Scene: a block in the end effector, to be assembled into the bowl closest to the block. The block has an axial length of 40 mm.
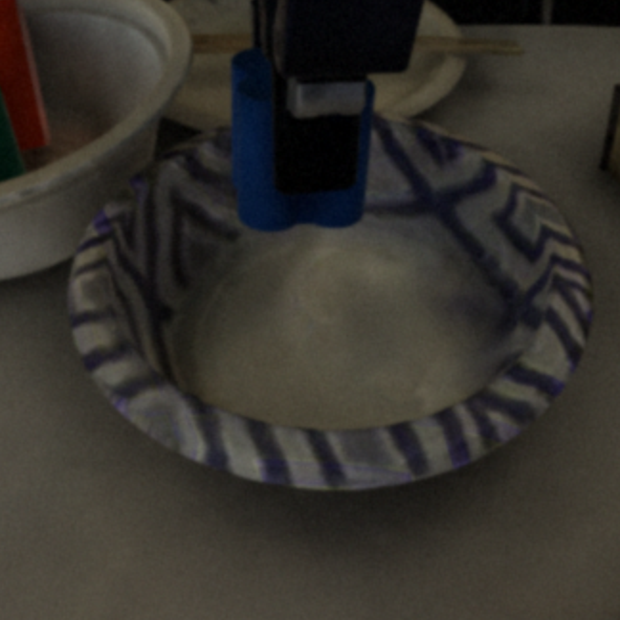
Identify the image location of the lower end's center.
[296, 195]
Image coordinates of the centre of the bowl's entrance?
[330, 244]
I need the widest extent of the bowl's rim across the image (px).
445
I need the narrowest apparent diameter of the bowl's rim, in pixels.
310
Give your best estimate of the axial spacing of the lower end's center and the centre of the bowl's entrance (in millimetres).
5
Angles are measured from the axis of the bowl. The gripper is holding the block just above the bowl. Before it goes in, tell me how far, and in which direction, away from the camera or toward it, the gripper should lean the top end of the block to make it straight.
7 degrees, toward the camera
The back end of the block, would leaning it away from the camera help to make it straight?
No
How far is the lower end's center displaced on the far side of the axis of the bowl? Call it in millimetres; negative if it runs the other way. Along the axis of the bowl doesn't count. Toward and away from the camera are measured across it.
16
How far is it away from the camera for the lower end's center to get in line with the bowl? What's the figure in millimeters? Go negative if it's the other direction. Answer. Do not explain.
-16
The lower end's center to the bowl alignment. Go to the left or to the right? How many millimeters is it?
10 mm right
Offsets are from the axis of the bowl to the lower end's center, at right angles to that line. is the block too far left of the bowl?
yes
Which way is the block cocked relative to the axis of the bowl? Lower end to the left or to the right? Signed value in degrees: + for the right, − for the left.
-4
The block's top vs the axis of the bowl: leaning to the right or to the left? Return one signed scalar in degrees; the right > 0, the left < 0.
4
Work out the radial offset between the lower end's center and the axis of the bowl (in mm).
18
